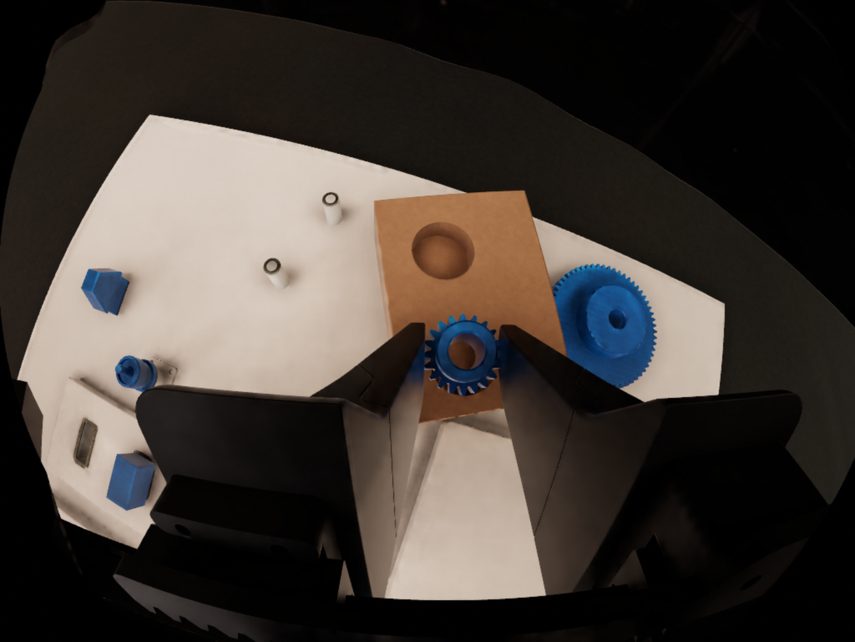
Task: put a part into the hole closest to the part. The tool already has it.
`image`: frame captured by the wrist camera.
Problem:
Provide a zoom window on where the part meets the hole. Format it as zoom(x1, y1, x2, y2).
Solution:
zoom(370, 290, 530, 450)
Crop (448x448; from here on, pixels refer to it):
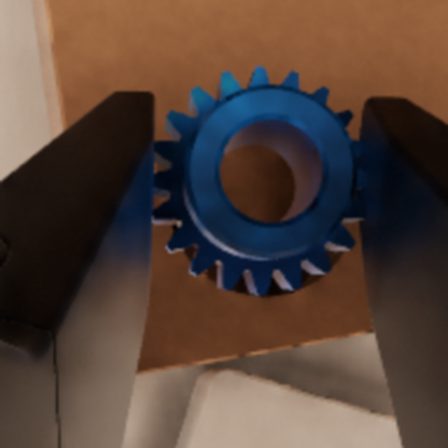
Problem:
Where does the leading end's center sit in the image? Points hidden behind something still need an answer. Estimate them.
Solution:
(252, 187)
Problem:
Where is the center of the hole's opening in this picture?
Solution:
(264, 200)
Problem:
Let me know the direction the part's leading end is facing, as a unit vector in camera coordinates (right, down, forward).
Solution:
[0.00, 0.16, 0.99]
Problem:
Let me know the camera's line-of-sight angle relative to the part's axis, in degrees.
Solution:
6
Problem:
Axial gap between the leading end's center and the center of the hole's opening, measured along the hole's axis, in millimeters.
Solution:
Hard to tell when looking along the axis: about 15 to 31 mm. A side view would help.
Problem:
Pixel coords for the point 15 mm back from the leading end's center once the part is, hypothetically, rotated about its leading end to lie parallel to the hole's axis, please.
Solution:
(283, 160)
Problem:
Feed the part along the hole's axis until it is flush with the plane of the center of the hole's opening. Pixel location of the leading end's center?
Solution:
(216, 220)
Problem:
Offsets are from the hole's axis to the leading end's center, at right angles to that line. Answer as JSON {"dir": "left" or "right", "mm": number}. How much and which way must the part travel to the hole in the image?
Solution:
{"dir": "right", "mm": 6.1}
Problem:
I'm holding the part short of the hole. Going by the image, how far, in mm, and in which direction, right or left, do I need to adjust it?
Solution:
6.1 mm, right
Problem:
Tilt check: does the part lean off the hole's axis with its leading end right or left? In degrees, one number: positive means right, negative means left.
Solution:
6
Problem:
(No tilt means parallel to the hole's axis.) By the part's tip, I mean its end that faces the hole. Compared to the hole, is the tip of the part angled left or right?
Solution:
Right.
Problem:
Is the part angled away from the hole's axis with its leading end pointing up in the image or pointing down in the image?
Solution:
Up
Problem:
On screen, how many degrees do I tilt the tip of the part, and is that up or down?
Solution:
6°, down
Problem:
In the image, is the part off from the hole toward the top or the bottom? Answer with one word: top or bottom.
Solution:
bottom
